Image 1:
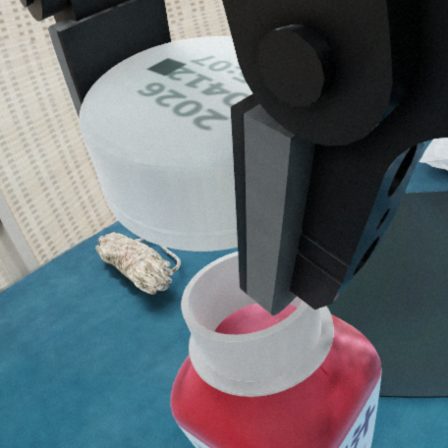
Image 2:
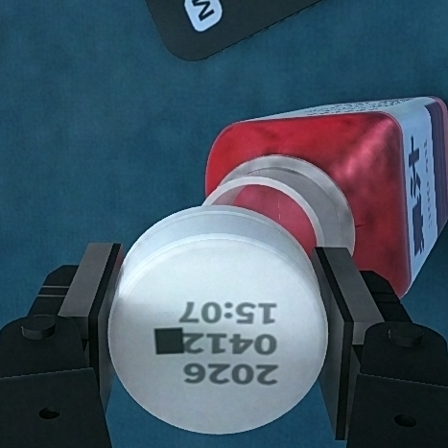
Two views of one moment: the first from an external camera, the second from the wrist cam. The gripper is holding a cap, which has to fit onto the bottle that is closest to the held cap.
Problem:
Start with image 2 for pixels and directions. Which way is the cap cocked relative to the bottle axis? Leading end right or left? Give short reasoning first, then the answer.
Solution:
Leading end at (216, 300)
10 mm back along its center line: (217, 323)
If it were straight, that would be at (196, 315)
The difference has a component of 19.2 px right
At about 5.01 px/mm, that's 19.2 / 5.01 = 3.8 mm
Its tail end leans asin(3.8 / 10) = 22° that way, so its leading end points left
Final answer: left

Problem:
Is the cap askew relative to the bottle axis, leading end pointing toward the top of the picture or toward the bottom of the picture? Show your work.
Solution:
Leading end at (216, 300)
10 mm back along its center line: (217, 323)
If it were straight, that would be at (196, 315)
The difference has a component of 6.6 px toward the bottom of the picture
At about 5.16 px/mm, that's 6.6 / 5.16 = 1.3 mm
Its tail end leans asin(1.3 / 10) = 7° that way, so its leading end points toward the top of the picture
Final answer: up

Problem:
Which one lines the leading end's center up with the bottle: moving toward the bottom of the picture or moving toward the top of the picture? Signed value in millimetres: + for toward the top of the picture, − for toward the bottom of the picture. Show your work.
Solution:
Leading end at (216, 300), bottle at (256, 245)
Gap along the axis ≈ 35.5 mm
Pushed straight on, it lands at (272, 259)
Its miss has a component of 12.5 px toward the bottom of the picture
Scale that way ≈ 4.04 px/mm
Offset = 12.5 / 4.04 = 3.1 mm
Final answer: +3.1
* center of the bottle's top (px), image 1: (246, 288)
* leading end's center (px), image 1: (209, 161)
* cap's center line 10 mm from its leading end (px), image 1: (204, 117)
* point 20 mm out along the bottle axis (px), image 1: (226, 219)
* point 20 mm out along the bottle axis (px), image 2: (226, 265)
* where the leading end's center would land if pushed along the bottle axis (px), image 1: (250, 301)
